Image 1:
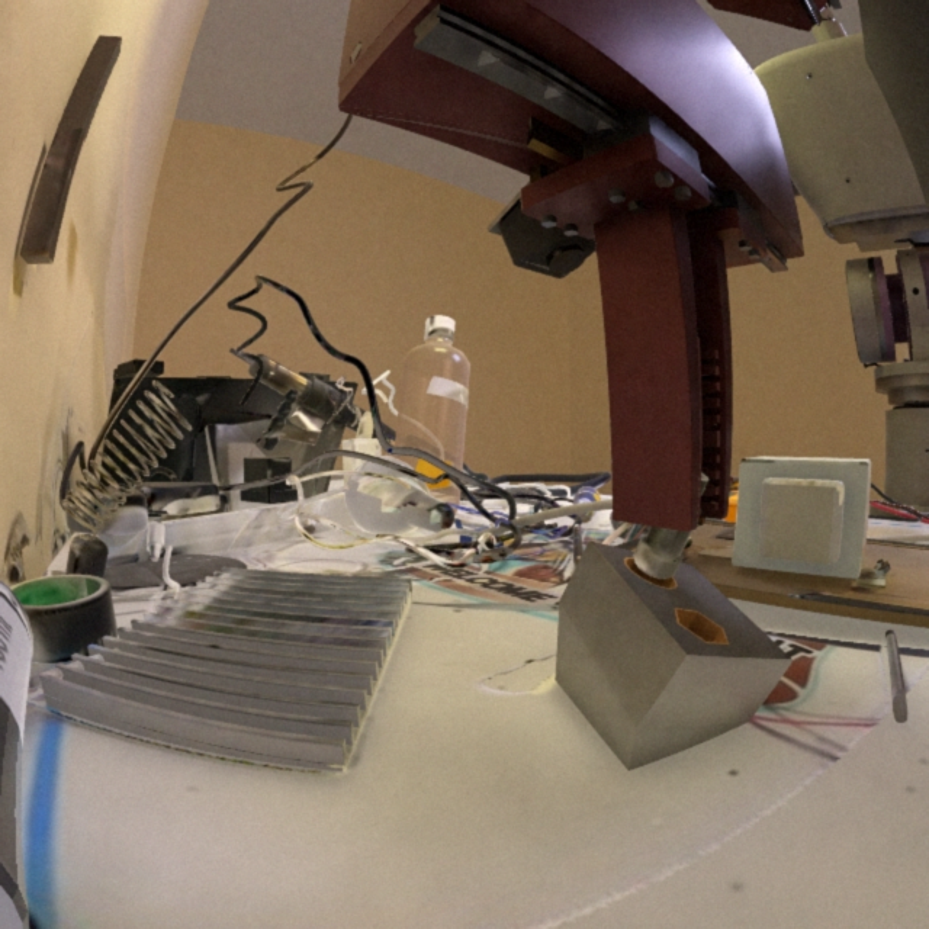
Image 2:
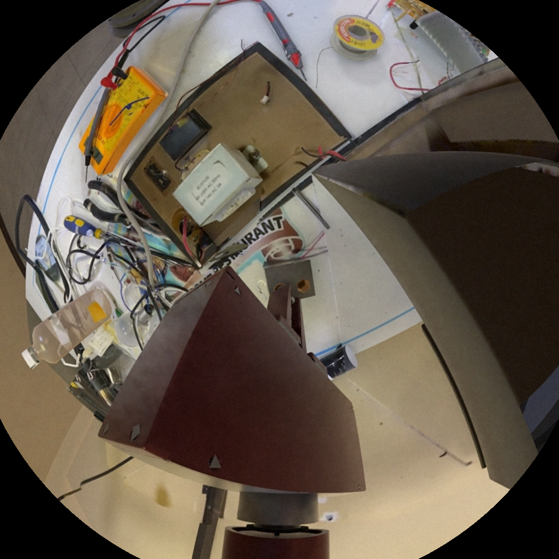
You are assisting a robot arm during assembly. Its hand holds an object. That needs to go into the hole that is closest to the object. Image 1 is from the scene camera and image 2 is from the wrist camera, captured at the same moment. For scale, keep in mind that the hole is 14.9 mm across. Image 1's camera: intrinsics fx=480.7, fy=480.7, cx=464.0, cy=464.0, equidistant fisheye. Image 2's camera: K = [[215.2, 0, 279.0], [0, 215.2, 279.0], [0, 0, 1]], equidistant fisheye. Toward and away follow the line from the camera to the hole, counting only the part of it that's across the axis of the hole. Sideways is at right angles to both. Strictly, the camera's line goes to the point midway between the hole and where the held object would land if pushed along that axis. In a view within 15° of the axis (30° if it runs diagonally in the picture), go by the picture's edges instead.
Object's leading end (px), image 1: [653, 566]
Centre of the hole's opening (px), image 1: [650, 572]
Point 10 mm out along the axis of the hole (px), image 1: [667, 540]
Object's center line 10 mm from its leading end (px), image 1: [668, 535]
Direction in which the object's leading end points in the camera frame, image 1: [-0.23, 0.89, 0.40]
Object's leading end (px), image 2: [281, 291]
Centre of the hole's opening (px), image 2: [281, 290]
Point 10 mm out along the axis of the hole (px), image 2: [282, 292]
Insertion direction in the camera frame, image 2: [-0.16, -0.17, 0.97]
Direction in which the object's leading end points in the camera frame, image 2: [-0.31, -0.27, 0.91]
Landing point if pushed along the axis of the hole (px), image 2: [281, 291]
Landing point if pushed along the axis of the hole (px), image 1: [650, 572]

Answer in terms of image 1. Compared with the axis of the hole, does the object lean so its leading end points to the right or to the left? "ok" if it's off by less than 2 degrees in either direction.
ok

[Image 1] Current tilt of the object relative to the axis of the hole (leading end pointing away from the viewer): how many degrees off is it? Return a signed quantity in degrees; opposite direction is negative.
11

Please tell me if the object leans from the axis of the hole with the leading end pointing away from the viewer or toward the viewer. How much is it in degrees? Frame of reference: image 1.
Away, 11 degrees
